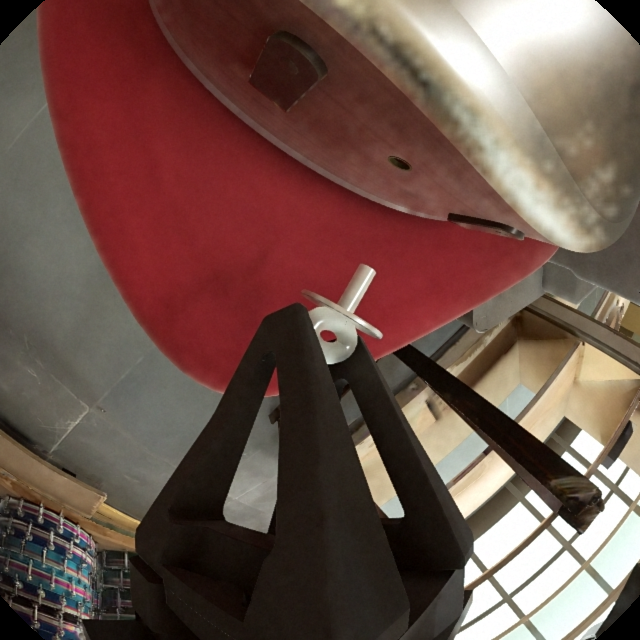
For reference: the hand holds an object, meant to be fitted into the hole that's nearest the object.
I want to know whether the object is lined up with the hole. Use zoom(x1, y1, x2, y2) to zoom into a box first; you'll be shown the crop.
zoom(260, 100, 520, 360)
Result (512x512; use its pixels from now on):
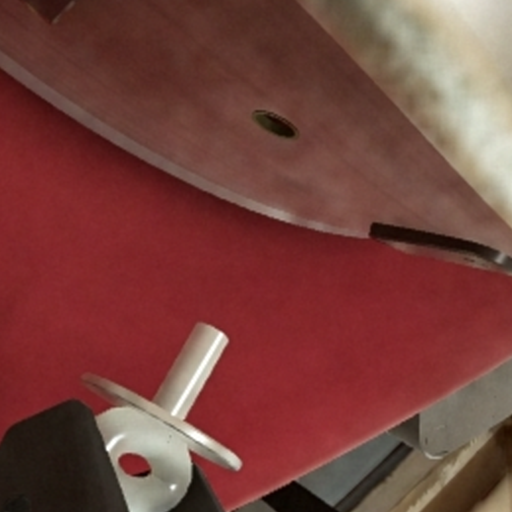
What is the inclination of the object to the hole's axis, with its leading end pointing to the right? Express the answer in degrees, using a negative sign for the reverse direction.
+3
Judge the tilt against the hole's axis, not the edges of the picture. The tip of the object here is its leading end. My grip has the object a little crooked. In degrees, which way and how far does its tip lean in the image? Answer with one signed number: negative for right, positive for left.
-3°
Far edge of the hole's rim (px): (272, 133)
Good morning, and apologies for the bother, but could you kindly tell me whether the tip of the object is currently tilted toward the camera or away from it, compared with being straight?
Away
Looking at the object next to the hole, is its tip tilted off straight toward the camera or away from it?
Its tip is tilted off away from the camera.
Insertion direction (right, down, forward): [0.43, -0.87, -0.23]
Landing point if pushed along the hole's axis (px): (302, 147)
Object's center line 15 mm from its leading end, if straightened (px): (168, 418)
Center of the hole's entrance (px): (274, 126)
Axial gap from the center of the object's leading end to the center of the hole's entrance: 33.0 mm
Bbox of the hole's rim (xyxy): [256, 115, 293, 137]
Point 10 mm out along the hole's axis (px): (248, 181)
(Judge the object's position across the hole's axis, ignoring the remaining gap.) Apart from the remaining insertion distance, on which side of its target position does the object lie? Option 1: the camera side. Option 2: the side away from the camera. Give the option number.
2
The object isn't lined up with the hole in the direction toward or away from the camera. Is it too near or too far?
Too far
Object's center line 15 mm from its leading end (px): (163, 417)
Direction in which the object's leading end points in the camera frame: [0.50, -0.87, 0.01]
